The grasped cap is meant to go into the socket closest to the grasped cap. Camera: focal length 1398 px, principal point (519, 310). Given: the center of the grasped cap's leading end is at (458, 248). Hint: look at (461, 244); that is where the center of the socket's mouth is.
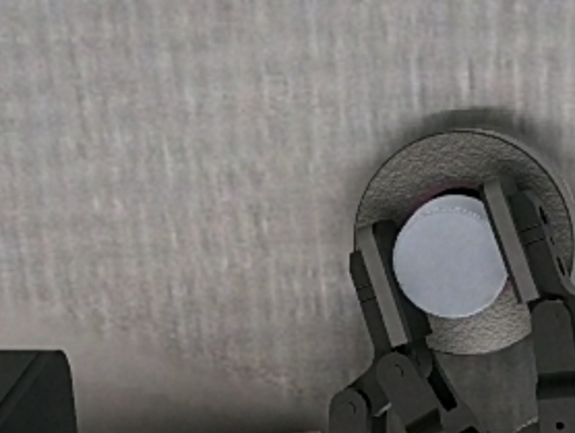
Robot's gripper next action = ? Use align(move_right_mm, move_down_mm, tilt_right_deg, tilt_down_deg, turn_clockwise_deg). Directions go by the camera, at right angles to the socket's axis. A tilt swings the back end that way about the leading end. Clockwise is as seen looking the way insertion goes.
align(0.3, -0.7, -3, -10, 0)
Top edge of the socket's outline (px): (461, 187)
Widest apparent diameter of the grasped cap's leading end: 112 px
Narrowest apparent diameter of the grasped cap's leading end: 105 px
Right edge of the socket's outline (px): (518, 246)
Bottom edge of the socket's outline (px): (462, 302)
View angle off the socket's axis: 15 degrees
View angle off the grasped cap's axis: 20 degrees

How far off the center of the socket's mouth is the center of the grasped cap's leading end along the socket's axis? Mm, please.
Can't tell exactly from nearly end-on: probably 0 to 36 mm. A side view would settle it.
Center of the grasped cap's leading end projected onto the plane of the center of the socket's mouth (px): (460, 247)
